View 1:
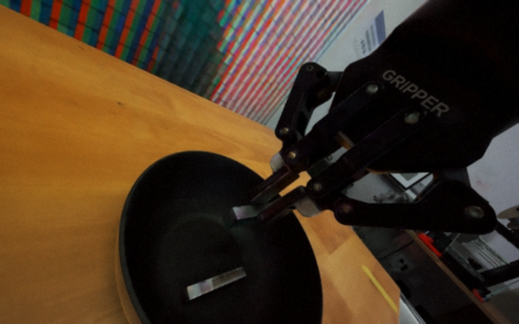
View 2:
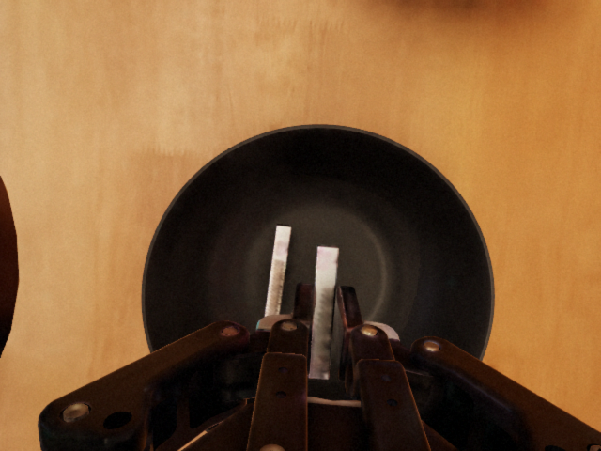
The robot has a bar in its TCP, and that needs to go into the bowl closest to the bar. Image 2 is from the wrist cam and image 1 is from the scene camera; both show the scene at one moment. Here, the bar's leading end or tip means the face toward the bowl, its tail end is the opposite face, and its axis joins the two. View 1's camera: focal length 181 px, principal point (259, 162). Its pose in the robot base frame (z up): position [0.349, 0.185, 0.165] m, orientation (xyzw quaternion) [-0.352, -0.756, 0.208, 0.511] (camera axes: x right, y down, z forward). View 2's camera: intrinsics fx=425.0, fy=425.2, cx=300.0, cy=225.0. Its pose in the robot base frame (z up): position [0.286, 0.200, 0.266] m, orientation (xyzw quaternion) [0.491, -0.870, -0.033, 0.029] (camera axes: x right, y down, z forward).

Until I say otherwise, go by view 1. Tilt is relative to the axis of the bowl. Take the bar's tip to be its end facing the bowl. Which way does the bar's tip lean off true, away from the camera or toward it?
Away
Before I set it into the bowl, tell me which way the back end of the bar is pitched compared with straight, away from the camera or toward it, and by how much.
Toward the camera by 4.3°
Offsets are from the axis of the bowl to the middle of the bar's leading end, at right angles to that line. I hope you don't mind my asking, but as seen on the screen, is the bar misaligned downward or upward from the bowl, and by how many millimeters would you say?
Upward, 1.0 mm
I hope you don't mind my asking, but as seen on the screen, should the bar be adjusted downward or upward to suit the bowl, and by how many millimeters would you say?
Downward, 1.0 mm
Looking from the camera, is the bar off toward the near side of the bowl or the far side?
Near side
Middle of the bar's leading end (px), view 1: (253, 217)
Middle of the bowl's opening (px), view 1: (246, 224)
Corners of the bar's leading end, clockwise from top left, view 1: (221, 217), (272, 208), (277, 217), (226, 230)
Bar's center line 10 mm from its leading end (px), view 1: (260, 210)
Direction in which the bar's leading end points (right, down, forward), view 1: [-0.60, 0.66, 0.46]
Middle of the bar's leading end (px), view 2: (322, 306)
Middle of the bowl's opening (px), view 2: (319, 303)
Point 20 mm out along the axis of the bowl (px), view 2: (322, 316)
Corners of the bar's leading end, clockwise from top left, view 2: (316, 243), (337, 245), (327, 369), (307, 368)
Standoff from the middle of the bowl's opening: 10.5 mm
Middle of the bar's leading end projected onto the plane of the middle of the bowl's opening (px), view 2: (320, 300)
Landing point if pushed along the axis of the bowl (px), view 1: (245, 224)
